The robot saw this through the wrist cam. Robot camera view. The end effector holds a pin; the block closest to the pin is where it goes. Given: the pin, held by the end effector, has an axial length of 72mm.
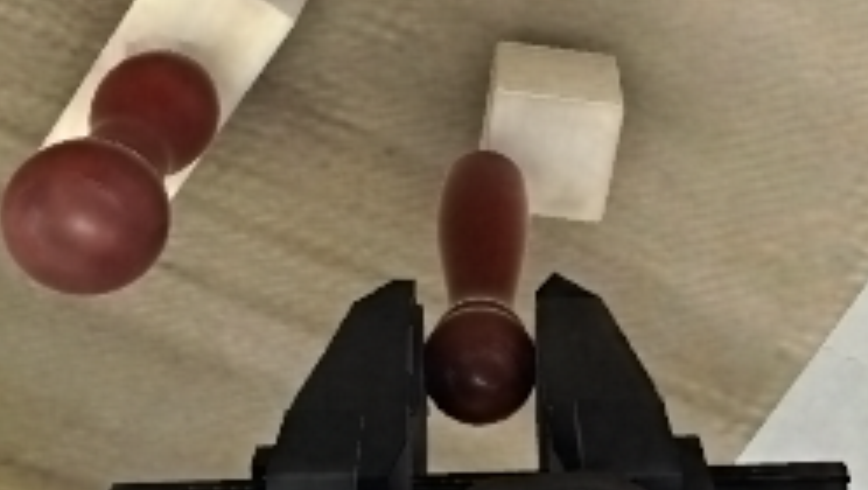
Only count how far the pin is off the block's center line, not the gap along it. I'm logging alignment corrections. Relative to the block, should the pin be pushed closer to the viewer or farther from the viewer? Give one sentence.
It should be pushed closer to the viewer.
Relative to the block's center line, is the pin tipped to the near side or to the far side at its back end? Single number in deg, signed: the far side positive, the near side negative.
-3
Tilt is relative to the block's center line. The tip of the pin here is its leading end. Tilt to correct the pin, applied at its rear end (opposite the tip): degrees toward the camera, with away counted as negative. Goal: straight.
-3°
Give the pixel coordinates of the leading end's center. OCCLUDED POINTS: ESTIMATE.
(484, 186)
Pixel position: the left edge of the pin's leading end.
(442, 188)
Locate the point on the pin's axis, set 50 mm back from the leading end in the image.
(480, 317)
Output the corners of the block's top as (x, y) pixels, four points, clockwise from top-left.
(493, 90), (625, 107), (602, 225), (475, 210)
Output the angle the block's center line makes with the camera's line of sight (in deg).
29 deg
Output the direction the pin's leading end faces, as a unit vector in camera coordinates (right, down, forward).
[0.00, -0.29, 0.96]
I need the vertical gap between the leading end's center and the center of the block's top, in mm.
2 mm
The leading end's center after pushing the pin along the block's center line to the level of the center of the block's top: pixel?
(484, 181)
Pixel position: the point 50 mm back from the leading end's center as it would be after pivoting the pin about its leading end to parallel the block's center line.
(482, 331)
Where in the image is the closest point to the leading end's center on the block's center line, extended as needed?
(549, 164)
